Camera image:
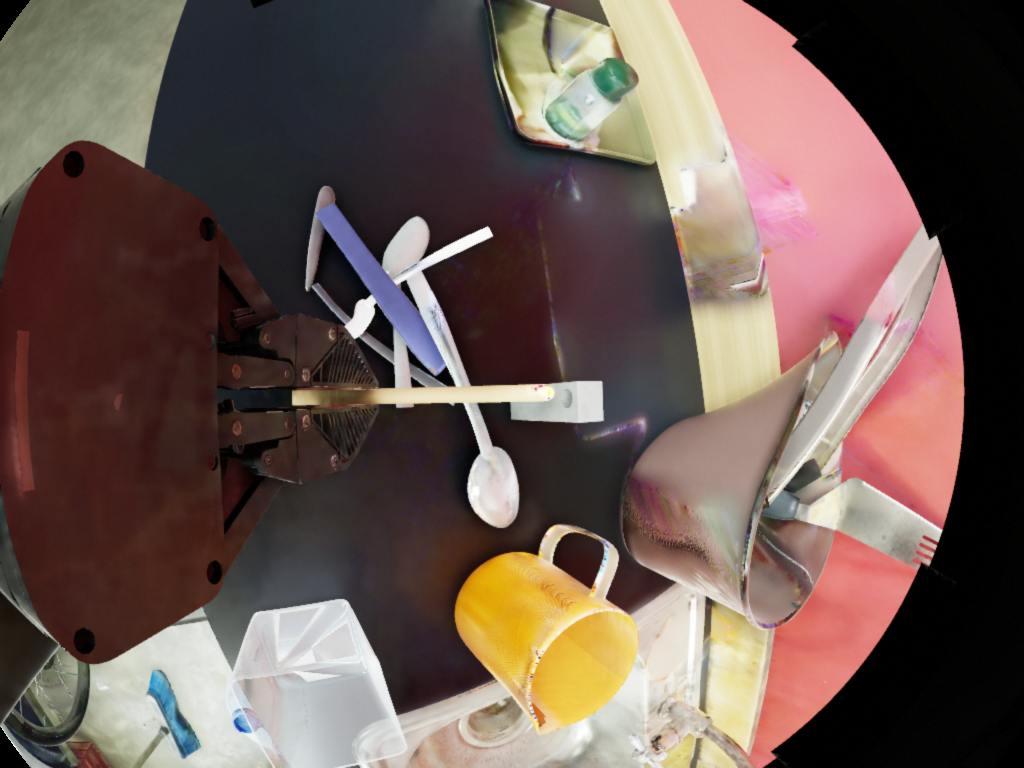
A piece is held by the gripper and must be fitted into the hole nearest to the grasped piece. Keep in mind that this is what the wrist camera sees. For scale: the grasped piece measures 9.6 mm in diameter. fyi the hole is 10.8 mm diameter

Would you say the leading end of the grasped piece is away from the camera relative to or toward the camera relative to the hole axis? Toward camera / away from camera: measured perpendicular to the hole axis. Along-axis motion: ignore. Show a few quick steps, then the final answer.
Leading end at (553, 392), hole at (566, 398)
Gap along the axis ≈ 4.6 mm
Pushed straight in, it lands at (560, 392)
Its miss has a component of 6.4 px away from the camera
Scale that way ≈ 1.01 px/mm
Offset = 6.4 / 1.01 = 6.3 mm
Final answer: Away

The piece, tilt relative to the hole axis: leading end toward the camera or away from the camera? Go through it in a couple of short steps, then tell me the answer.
If it were straight, the piece would be seen about 57° from end-on
It's seen about 60° from end-on
Its back end leans 60 - 57 = 3° away from the camera, so its leading end points toward the camera
Final answer: Toward
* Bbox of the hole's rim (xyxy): [561, 388, 572, 408]
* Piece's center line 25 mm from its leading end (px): (512, 393)
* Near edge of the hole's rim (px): (572, 398)
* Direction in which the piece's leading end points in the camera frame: [0.91, -0.01, 0.41]
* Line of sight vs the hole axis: 55 deg
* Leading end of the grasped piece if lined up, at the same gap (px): (559, 398)
